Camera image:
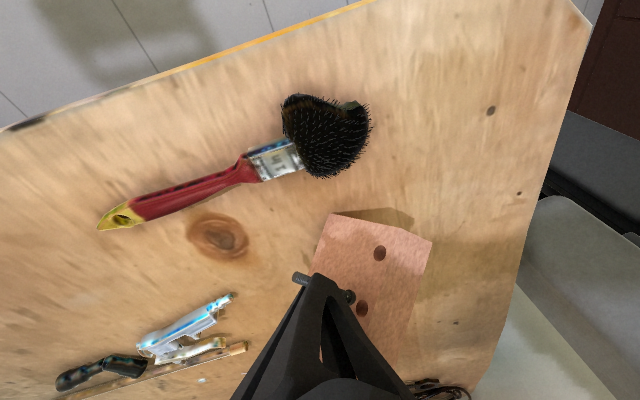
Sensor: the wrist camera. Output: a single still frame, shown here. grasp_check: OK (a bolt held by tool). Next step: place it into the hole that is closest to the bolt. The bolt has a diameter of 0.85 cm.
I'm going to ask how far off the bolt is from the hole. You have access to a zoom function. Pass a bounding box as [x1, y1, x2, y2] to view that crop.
[320, 250, 420, 350]
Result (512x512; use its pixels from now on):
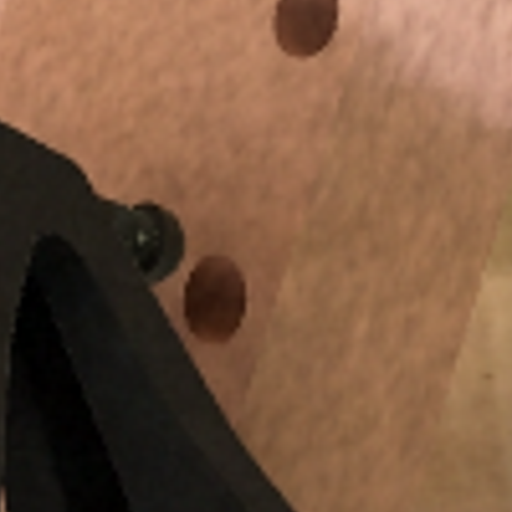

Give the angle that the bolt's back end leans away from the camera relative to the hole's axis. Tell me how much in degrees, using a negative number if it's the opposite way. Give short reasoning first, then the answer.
If it were straight, the bolt would be seen about 47° from end-on
It's seen about 49° from end-on
Its back end leans 49 - 47 = 2° away from the camera, so its leading end points towards the camera
Answer: +2

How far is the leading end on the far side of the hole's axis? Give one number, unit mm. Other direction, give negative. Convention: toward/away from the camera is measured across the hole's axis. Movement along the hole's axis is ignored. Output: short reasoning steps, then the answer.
Leading end at (165, 250), hole at (214, 298)
Gap along the axis ≈ 12.2 mm
Pushed straight in, it lands at (240, 267)
Its miss has a component of 22.1 px towards the camera
Scale that way ≈ 6.17 px/mm
Offset = 22.1 / 6.17 = 3.6 mm
Answer: -3.6
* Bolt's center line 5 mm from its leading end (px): (133, 237)
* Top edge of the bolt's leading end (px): (174, 212)
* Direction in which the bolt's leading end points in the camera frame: [0.78, 0.44, 0.45]
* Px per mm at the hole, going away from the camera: 6.1
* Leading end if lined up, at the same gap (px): (138, 283)
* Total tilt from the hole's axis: 6°
